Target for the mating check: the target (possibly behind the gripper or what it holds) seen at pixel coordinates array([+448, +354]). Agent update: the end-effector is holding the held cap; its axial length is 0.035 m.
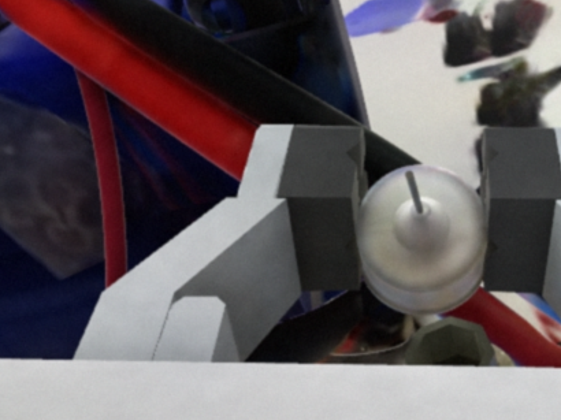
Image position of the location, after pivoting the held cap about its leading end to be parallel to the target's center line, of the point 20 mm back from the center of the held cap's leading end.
(396,146)

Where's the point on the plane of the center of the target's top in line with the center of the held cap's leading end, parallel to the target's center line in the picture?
(439,306)

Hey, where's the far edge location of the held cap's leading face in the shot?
(408,186)

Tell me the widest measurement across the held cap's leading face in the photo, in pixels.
134

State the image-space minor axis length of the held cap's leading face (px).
130

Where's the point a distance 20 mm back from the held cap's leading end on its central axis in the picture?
(420,208)

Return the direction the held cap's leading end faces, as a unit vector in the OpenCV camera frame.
[0.03, 0.35, 0.94]

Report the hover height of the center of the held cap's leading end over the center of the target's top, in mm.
14.0

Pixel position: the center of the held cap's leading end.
(423,248)

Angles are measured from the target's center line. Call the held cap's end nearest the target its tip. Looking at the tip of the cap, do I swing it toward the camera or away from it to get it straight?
Toward

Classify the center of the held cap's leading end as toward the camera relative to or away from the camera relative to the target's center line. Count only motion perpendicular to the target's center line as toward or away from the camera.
Away

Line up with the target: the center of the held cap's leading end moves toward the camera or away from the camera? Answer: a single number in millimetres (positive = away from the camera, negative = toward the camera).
-9.0
